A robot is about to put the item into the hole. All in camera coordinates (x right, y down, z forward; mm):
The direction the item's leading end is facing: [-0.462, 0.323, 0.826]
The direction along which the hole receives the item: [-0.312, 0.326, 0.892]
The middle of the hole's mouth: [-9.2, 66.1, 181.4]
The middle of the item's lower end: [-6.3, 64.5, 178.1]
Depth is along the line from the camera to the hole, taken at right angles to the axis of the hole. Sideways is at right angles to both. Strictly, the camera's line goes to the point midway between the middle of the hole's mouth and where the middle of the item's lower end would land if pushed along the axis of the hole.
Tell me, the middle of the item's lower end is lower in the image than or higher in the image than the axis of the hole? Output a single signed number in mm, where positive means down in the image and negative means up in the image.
-0.3
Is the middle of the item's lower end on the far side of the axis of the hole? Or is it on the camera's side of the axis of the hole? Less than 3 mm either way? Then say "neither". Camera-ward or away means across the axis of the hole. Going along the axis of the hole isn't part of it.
neither
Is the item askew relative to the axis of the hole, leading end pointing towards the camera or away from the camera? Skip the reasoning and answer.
towards
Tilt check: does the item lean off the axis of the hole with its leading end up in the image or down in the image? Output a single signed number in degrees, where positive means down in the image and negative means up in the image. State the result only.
1
